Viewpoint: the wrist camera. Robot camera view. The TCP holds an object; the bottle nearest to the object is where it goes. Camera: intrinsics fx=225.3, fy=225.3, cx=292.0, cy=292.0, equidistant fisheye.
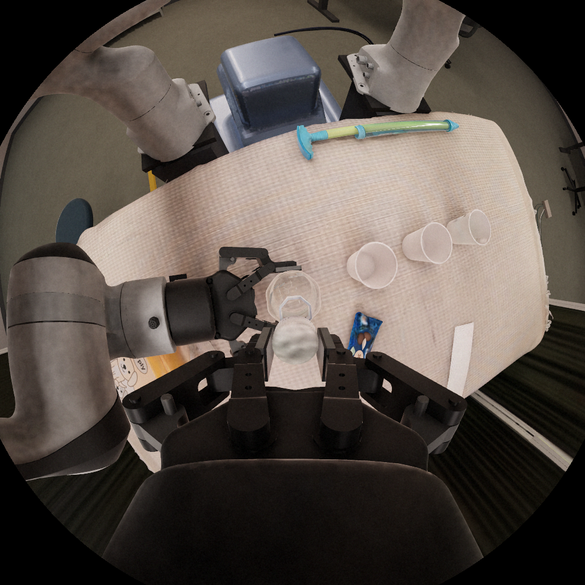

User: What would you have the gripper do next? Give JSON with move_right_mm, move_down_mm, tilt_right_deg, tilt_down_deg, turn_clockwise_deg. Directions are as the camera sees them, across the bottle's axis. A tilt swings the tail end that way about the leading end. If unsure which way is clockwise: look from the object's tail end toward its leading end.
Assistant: {"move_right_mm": 0.3, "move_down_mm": -15.1, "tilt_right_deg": 1, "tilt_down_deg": -5, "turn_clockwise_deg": 0}

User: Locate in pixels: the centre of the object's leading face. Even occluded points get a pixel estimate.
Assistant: [295, 335]

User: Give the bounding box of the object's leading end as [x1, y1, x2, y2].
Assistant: [273, 315, 316, 354]

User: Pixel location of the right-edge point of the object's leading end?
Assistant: [316, 335]

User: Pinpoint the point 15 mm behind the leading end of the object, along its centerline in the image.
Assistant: [295, 344]

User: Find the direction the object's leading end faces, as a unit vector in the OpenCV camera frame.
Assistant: [0.02, -0.18, 0.98]

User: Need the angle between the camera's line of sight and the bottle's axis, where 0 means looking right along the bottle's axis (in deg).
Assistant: 11°

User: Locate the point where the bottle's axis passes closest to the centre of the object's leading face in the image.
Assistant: [295, 315]

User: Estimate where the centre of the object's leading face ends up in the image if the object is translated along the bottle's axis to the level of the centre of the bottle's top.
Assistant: [295, 332]

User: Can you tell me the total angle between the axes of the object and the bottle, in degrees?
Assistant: 5°
